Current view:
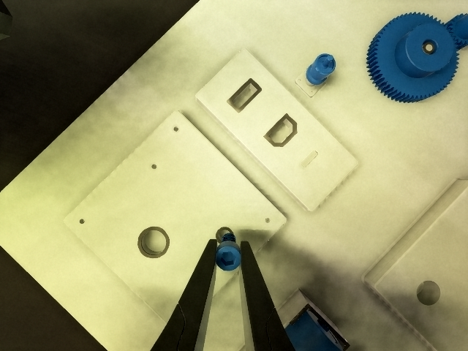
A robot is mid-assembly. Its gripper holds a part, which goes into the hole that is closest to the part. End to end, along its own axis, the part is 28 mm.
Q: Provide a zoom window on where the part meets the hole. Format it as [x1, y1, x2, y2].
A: [190, 190, 290, 290]
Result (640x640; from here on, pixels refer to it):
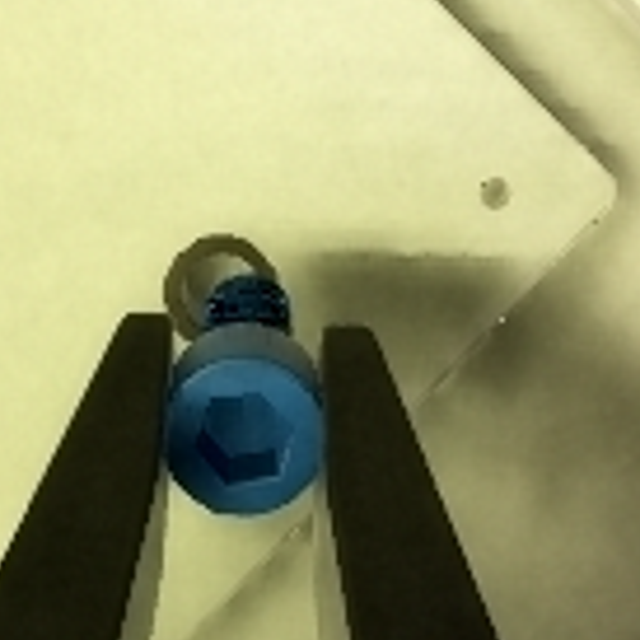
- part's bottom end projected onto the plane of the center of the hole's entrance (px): [247, 270]
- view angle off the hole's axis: 14°
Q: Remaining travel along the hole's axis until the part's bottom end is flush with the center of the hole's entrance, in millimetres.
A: Can't tell exactly from nearly end-on: roughly 8 to 25 mm. A look from the side would help.
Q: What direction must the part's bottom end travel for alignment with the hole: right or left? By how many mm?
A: left, 2.8 mm
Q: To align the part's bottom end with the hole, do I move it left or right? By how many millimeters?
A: left, 2.8 mm
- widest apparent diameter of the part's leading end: 86 px
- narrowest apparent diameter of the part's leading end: 83 px
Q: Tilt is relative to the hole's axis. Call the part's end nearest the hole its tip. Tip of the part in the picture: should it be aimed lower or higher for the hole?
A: lower
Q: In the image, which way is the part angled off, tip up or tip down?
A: Tip up
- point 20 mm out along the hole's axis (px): [218, 347]
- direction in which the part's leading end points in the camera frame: [-0.01, -0.07, 1.00]
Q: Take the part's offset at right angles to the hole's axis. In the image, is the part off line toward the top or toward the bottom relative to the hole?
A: Toward the top
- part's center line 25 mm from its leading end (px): [244, 421]
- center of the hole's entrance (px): [221, 294]
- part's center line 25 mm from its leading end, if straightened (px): [250, 395]
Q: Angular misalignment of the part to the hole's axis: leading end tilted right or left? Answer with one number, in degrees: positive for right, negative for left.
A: 1
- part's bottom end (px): [248, 312]
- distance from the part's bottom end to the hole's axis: 3.9 mm
